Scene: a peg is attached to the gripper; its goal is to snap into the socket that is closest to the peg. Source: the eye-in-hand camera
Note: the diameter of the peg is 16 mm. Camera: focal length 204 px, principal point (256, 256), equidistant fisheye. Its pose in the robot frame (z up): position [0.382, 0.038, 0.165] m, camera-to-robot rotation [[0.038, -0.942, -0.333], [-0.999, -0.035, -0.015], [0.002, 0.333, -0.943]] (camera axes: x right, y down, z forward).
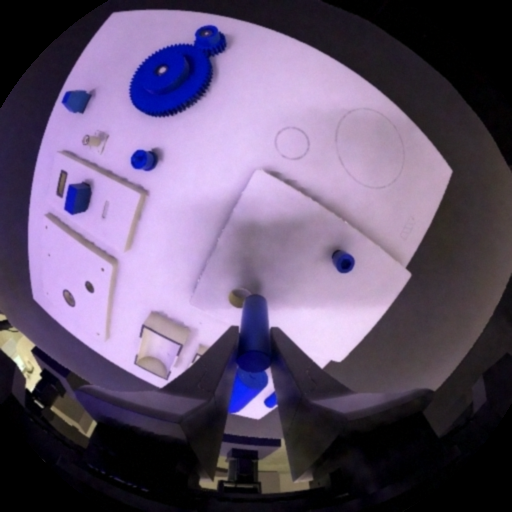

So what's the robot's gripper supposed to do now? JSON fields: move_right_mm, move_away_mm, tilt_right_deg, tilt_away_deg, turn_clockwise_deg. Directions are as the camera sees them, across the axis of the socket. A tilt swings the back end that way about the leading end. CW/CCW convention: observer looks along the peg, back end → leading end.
{"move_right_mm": -10.3, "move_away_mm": 2.7, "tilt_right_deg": 1, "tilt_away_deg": 0, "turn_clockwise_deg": 0}

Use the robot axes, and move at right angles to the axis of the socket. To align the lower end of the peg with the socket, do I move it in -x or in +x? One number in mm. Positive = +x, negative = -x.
-2

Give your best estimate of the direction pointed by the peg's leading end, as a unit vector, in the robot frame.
[0.00, -0.01, -1.00]

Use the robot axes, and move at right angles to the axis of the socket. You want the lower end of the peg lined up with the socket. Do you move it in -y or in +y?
+y

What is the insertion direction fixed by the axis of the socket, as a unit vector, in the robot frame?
[0.00, 0.00, -1.00]

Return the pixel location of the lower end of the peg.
(255, 304)

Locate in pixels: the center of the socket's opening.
(240, 298)

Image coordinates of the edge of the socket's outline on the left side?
(228, 297)

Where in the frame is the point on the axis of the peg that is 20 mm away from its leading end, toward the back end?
(254, 323)

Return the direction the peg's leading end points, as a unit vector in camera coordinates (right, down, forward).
[0.01, -0.33, 0.94]

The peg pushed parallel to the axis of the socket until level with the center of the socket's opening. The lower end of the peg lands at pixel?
(255, 296)

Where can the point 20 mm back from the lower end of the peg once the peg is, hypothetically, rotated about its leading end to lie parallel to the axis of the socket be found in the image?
(255, 323)
